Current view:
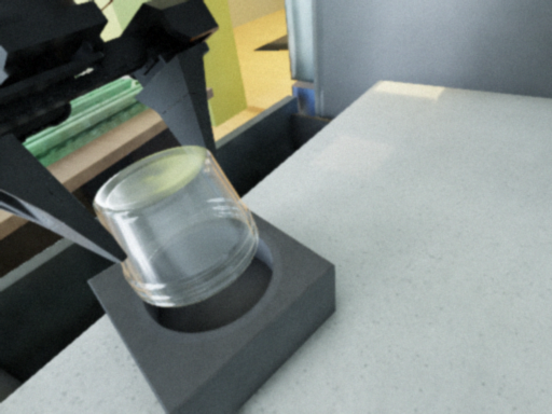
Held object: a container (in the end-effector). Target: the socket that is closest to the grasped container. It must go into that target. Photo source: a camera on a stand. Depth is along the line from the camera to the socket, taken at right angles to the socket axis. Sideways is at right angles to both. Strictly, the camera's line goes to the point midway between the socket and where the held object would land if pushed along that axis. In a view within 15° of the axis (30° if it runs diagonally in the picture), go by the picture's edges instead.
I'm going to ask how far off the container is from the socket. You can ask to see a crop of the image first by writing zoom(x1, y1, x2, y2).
zoom(80, 110, 350, 380)
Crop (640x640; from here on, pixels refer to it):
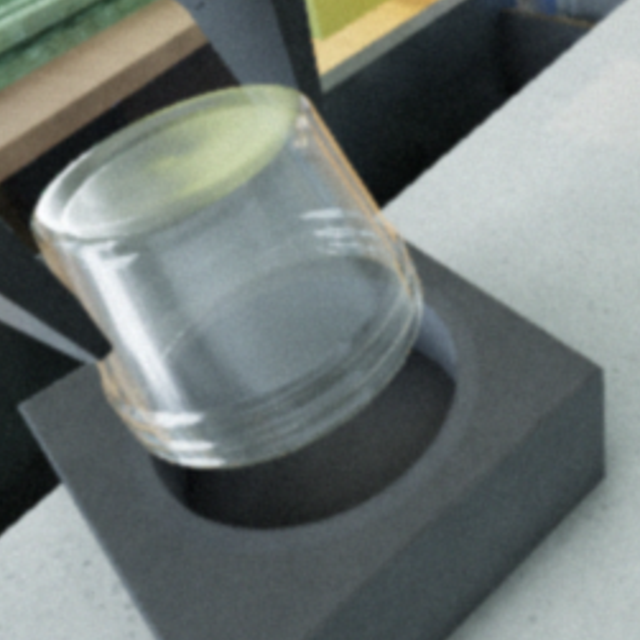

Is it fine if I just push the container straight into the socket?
Not yet. Swing the container's top 6° right and 8° towards the camera, pivoting on its bottom. Shift the container 1.8 mm right and 8.7 mm towards the camera. Then push it straight in.
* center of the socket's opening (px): [304, 384]
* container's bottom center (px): [281, 346]
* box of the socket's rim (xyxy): [149, 277, 457, 529]
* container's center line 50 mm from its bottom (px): [197, 198]
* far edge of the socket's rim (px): [266, 292]
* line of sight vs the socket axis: 43°
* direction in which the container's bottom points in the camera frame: [0.28, 0.79, 0.54]
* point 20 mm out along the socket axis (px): [284, 334]
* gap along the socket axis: 8.4 mm
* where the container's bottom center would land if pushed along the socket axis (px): [289, 366]
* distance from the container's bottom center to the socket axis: 8.9 mm
